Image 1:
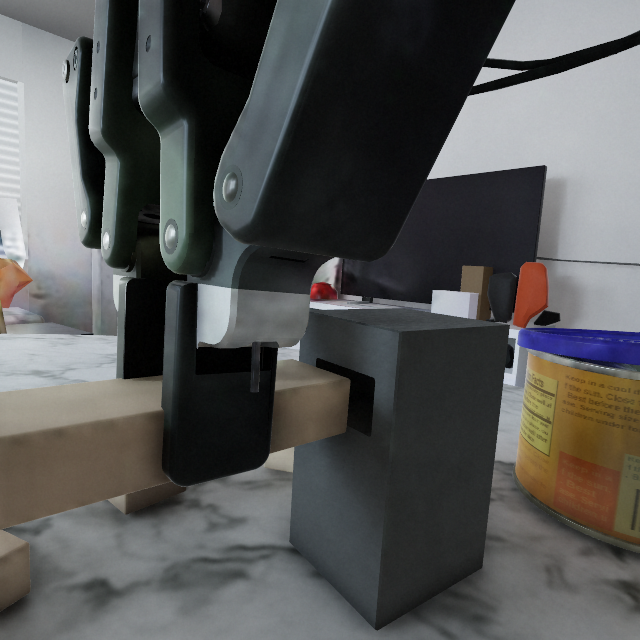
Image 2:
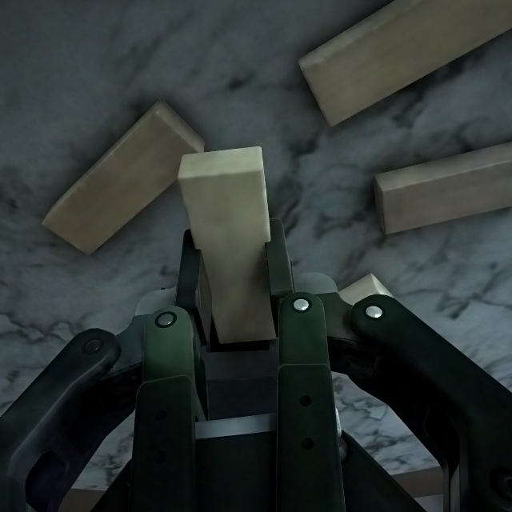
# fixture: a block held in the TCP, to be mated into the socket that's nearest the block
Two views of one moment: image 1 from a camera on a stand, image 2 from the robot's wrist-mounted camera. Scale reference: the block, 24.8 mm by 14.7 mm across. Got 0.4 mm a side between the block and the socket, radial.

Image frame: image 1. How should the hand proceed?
Tilt the block's tail end 6° away from the viewer, pivoting on its leading end. Shift the block 1.4 mm toward the bottom of the picture and 5.1 mm toward the viewer. Then slide it straight in.
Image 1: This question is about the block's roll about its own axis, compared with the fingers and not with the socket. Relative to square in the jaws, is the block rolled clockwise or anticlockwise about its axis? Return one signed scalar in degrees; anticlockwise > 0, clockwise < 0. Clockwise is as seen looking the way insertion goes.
-1
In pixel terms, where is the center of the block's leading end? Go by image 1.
(318, 393)
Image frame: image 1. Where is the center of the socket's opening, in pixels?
(341, 394)
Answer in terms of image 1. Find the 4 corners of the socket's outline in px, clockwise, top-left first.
(316, 357), (375, 378), (371, 437), (313, 407)
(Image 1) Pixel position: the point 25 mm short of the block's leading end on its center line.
(240, 407)
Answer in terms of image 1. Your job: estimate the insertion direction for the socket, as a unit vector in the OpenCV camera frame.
[0.81, -0.03, 0.59]
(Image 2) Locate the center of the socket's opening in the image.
(237, 336)
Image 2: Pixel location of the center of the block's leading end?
(250, 328)
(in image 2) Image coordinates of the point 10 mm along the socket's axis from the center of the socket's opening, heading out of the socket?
(236, 319)
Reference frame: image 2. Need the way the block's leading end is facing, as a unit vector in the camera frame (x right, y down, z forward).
[0.11, 0.76, 0.64]
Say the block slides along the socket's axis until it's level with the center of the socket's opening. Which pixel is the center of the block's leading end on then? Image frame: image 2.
(250, 334)
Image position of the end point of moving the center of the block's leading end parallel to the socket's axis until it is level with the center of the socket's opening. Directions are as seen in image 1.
(330, 391)
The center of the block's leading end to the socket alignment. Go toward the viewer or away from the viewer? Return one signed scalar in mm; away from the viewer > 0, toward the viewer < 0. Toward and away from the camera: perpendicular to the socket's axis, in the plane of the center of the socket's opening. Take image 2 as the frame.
-0.5
